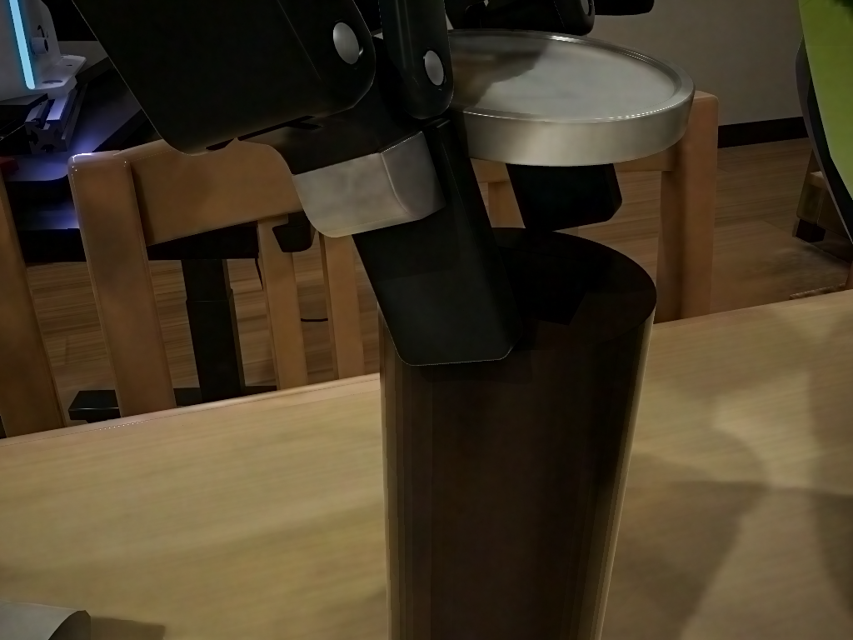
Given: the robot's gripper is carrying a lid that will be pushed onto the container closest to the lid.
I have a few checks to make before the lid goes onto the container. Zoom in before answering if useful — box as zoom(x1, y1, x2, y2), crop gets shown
zoom(250, 0, 720, 470)
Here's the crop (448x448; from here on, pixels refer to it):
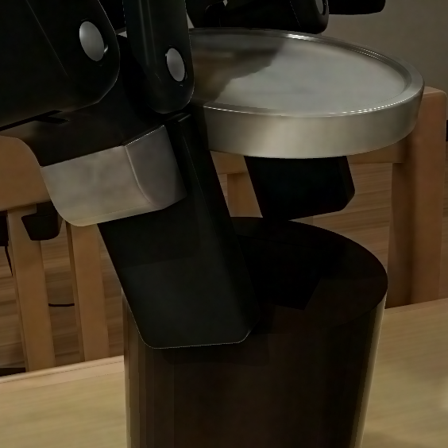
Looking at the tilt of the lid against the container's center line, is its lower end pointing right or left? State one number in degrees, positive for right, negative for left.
-3
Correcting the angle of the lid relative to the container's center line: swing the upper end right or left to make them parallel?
Left
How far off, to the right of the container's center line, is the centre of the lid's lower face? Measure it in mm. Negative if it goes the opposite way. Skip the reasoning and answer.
-1
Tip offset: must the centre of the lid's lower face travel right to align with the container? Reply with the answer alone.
Yes
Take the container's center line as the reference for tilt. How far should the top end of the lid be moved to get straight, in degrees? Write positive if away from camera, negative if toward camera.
+4°
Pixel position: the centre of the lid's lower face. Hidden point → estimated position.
[258, 101]
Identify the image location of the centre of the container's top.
[252, 265]
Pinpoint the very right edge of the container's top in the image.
[388, 273]
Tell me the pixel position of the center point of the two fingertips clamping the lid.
[267, 278]
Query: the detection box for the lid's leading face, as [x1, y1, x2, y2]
[106, 60, 415, 159]
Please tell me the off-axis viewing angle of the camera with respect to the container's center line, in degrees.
64°
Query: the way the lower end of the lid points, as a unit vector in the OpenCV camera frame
[-0.04, 0.84, 0.54]
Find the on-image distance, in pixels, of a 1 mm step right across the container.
4.9
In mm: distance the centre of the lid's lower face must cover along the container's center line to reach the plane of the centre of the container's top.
34 mm
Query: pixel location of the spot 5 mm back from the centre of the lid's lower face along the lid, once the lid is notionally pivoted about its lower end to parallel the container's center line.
[260, 73]
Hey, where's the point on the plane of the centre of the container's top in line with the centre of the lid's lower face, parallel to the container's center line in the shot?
[248, 265]
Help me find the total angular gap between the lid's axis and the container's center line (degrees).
5°
